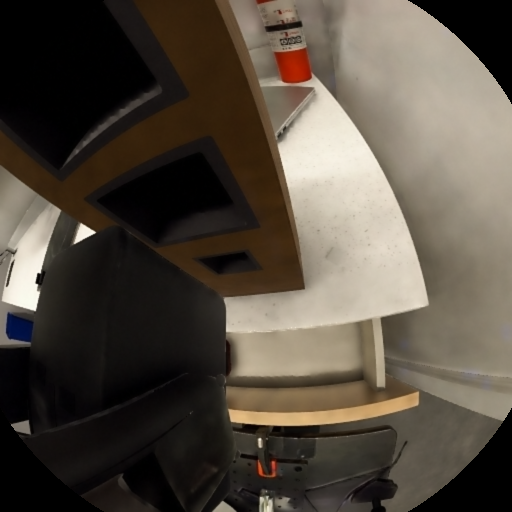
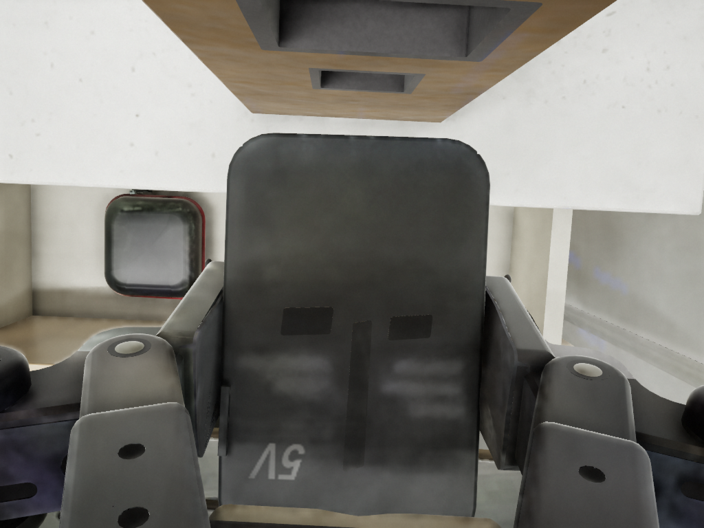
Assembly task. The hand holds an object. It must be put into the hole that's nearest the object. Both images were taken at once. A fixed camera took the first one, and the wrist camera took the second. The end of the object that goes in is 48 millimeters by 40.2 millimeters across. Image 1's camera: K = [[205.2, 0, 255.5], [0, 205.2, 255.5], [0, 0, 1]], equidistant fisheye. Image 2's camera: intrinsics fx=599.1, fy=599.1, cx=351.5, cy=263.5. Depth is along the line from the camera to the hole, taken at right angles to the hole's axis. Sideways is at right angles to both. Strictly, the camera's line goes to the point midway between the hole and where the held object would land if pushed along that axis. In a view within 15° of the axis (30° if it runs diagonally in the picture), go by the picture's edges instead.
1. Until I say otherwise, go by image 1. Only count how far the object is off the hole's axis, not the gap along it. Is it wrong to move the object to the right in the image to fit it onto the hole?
No
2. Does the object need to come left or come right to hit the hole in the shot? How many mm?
Right, 9.7 mm
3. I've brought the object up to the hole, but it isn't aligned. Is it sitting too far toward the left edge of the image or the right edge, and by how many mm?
The left edge, 9.7 mm
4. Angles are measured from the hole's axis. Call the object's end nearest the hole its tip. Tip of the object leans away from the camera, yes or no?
Yes
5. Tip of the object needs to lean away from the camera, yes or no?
No
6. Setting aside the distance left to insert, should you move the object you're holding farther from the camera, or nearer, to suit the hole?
Farther
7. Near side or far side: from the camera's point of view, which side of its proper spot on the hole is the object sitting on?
Near side
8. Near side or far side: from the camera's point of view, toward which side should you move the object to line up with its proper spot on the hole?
Far side
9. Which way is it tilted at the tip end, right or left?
right
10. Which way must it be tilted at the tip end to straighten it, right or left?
left
